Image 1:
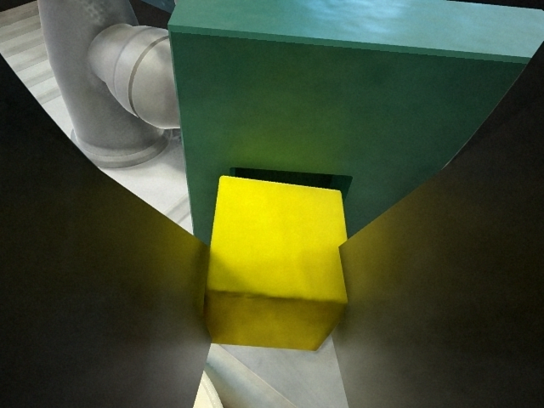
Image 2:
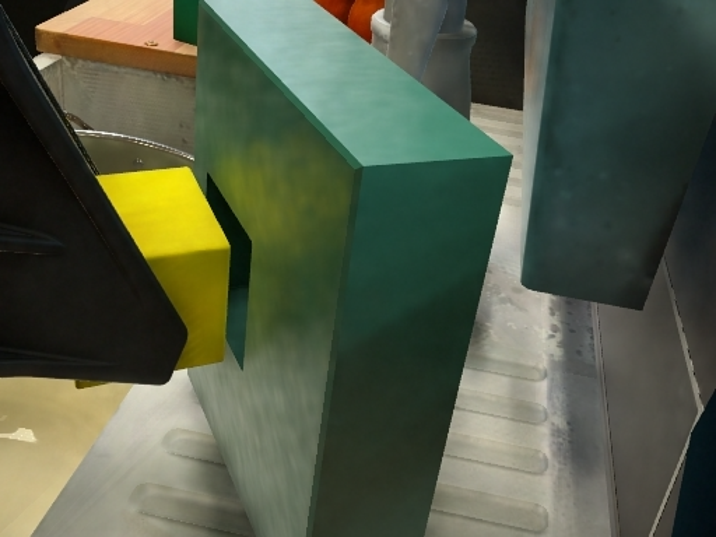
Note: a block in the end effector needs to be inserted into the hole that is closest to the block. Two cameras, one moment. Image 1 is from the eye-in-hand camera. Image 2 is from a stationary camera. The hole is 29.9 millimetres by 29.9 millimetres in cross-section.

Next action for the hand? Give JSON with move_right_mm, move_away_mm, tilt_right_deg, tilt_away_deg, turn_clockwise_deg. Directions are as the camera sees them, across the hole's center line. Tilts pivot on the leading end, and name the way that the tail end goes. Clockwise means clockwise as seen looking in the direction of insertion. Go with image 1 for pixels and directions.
{"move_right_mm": 3.6, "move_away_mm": 0.1, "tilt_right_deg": 0, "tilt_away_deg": -2, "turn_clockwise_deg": -5}
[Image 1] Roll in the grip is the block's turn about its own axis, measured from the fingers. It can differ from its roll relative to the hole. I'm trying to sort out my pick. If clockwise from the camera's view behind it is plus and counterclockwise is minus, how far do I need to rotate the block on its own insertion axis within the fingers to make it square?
-10°
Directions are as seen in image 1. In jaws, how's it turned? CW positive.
+10°
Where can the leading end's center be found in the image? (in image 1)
[271, 218]
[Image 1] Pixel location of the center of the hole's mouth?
[285, 211]
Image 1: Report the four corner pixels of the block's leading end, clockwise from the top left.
[220, 173], [341, 189], [311, 252], [213, 242]
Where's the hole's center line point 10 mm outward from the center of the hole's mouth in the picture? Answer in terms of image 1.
[285, 241]
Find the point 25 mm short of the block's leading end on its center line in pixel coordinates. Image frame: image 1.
[270, 307]
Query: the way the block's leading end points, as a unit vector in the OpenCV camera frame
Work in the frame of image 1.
[0.01, -0.78, 0.63]
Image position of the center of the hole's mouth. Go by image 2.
[224, 269]
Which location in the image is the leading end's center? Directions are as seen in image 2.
[207, 263]
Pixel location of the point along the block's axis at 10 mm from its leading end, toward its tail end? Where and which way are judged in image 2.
[158, 270]
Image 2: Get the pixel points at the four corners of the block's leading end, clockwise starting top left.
[189, 165], [231, 245], [225, 362], [187, 277]
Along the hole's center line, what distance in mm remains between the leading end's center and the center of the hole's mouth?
2.6 mm
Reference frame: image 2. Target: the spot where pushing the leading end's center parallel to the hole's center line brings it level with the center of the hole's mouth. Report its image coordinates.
[219, 261]
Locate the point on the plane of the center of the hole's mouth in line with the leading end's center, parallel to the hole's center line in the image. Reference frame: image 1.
[271, 210]
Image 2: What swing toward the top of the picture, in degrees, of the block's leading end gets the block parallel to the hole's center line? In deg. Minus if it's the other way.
-2
